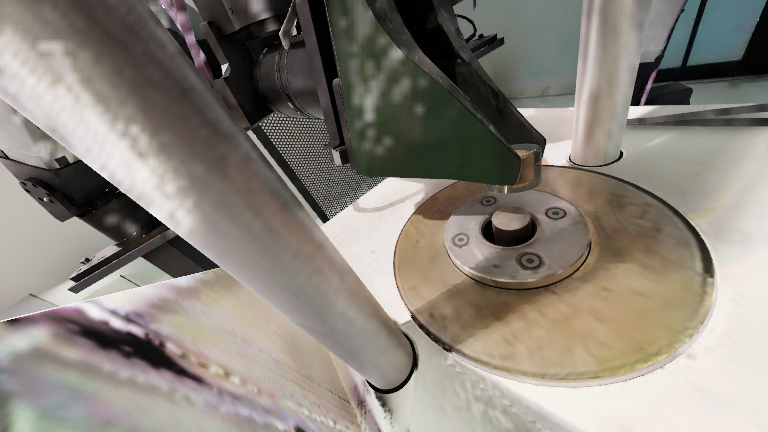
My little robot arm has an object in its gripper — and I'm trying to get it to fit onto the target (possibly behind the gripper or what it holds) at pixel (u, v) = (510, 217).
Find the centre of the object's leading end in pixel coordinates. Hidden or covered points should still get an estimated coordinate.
(512, 184)

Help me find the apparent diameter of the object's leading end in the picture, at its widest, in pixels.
56 px

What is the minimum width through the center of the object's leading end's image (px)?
18 px

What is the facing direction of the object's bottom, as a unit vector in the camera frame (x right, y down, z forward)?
[0.29, 0.88, 0.39]

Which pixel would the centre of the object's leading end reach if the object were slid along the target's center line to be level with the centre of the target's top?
(514, 208)

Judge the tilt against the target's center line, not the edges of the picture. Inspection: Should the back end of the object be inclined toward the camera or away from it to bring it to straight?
The back end should be inclined 14° toward the camera.

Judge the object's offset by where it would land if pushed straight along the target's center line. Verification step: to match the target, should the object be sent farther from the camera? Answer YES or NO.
NO

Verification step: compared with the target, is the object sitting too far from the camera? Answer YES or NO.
YES

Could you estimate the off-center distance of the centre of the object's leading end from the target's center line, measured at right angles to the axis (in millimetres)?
6.9 mm
